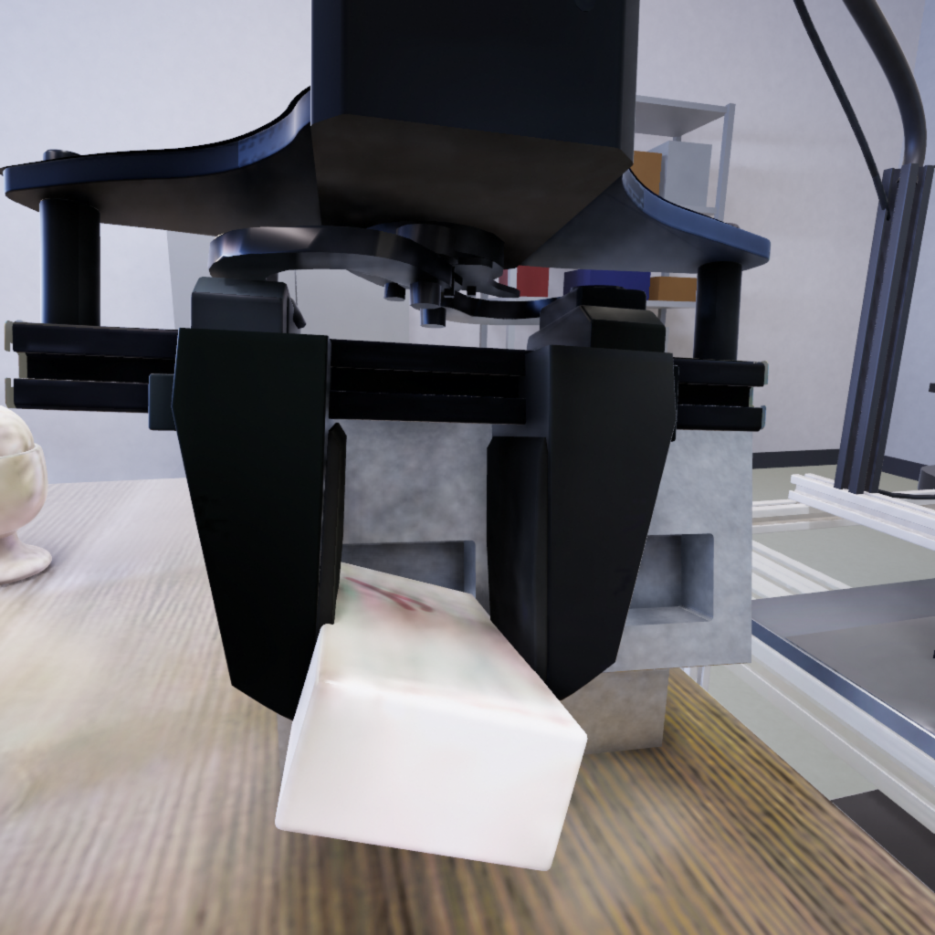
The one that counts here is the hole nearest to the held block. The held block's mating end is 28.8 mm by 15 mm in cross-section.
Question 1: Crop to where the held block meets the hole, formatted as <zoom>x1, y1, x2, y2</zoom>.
<zoom>250, 490, 590, 830</zoom>
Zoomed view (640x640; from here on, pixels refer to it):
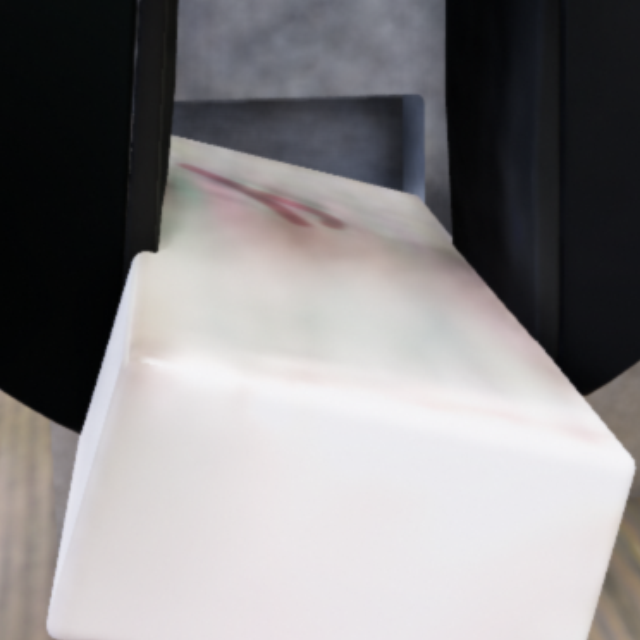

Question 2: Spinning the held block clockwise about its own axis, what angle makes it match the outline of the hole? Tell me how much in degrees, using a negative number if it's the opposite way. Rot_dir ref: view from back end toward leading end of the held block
-16

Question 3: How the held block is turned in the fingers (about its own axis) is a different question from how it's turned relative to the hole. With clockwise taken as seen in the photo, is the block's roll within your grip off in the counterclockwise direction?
No

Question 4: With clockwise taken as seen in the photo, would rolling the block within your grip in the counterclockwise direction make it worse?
No

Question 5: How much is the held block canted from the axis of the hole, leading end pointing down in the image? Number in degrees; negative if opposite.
-2

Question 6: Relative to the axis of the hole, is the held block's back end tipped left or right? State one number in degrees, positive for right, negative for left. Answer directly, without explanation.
1

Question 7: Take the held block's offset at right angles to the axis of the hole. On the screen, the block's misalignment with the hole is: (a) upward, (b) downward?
(b) downward

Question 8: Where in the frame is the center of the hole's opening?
(269, 189)

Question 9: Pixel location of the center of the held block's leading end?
(268, 233)

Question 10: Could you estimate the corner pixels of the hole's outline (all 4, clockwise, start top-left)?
(105, 102), (424, 93), (425, 271), (107, 288)

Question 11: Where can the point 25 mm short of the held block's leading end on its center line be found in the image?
(291, 319)

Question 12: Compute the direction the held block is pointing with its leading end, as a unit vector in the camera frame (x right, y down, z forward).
[-0.19, -0.05, 0.98]

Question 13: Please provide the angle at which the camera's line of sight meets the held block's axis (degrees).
16

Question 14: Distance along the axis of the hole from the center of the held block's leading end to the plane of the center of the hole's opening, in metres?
Unclear from nearly end-on: probably 0.0000 to 0.0130 m. A side view would settle it.

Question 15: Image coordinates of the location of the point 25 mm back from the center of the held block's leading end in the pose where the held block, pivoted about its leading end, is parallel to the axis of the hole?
(286, 310)
